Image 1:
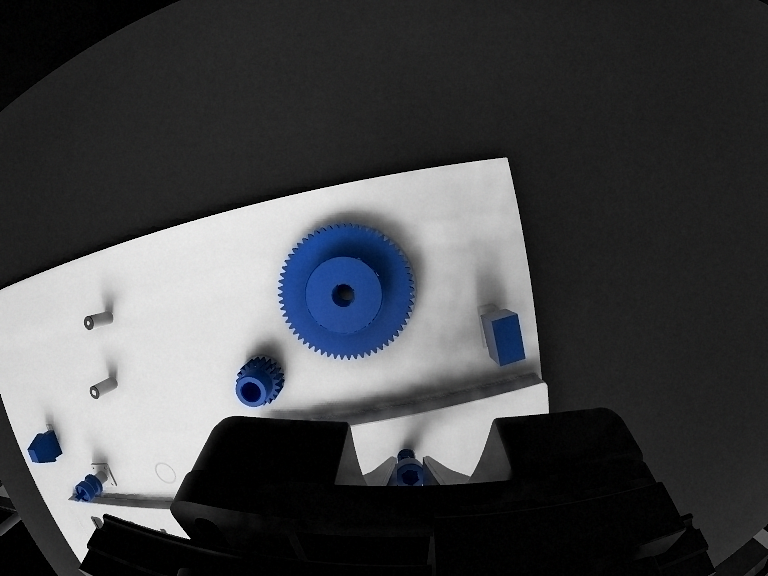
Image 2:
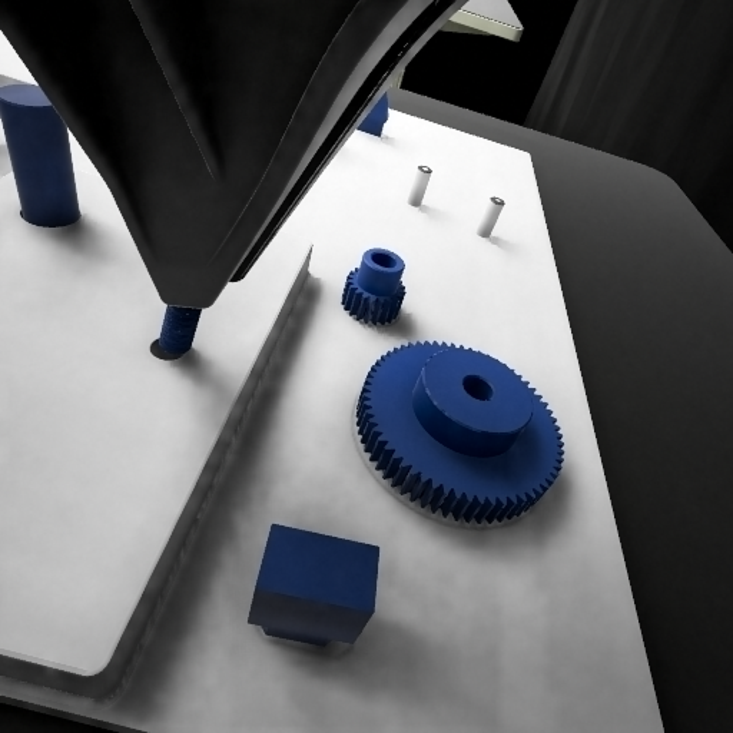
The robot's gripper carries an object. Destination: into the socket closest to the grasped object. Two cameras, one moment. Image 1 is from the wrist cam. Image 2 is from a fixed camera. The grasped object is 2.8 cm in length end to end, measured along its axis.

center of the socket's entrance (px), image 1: (406, 456)
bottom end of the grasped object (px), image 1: (405, 456)
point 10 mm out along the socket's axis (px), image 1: (408, 467)
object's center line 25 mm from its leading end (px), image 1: (409, 474)
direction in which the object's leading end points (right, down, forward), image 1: [-0.02, 0.11, 0.99]
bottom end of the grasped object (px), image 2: (175, 343)
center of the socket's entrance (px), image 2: (168, 347)
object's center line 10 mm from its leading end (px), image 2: (181, 317)
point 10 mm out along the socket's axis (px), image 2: (167, 319)
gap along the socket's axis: 1.9 mm
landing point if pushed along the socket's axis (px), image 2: (175, 348)
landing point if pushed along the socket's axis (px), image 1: (405, 454)
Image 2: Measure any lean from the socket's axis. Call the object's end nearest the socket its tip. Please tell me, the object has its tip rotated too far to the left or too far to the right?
Too far to the left.
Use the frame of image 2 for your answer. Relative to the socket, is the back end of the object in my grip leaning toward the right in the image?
Yes
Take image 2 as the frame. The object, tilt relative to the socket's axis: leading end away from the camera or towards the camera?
away
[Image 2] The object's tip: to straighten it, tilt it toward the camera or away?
Toward, by 6°.
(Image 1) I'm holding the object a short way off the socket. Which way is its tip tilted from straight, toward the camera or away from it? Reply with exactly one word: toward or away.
away
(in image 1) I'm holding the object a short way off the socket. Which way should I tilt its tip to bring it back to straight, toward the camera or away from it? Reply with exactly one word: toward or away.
toward
